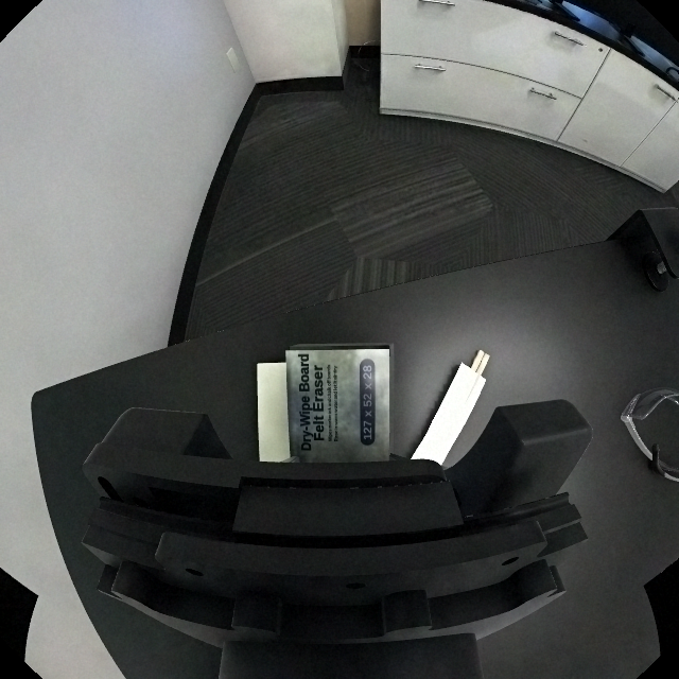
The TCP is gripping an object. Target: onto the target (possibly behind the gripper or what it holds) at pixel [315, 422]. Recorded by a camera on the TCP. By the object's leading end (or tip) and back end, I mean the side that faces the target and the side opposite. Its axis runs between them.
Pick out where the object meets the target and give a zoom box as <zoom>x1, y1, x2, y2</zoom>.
<zoom>220, 200, 580, 560</zoom>
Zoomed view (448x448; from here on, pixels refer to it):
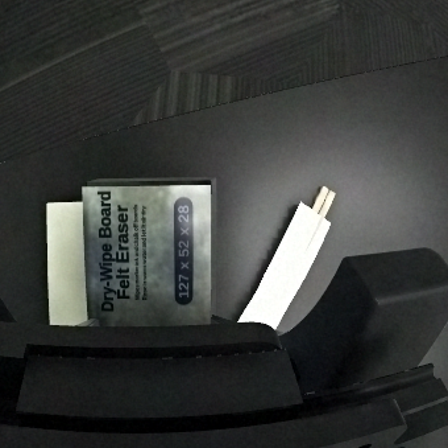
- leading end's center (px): (158, 314)
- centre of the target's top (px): (118, 276)
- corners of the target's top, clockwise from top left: (46, 202), (192, 195), (197, 350), (50, 348)
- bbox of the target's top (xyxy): [46, 195, 197, 350]
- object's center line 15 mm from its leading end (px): (158, 325)
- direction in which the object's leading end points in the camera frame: [0.04, 0.02, 1.00]
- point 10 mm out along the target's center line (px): (114, 278)
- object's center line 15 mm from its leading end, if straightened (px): (155, 319)
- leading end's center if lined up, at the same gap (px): (112, 278)
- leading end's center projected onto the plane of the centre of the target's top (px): (161, 309)
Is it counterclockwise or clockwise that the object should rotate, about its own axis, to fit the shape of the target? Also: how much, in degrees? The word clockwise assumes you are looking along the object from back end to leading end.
counterclockwise, 2 deg
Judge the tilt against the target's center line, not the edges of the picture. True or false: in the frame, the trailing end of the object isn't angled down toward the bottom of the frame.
False
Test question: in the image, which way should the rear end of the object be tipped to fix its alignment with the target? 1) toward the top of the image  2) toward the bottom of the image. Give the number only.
1
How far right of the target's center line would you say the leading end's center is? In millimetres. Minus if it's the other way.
22
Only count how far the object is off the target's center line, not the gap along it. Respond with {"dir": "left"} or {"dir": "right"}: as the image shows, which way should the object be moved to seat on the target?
{"dir": "left"}
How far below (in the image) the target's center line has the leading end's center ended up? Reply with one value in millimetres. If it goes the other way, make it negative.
17
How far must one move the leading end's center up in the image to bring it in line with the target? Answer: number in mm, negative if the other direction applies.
17
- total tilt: 11 deg
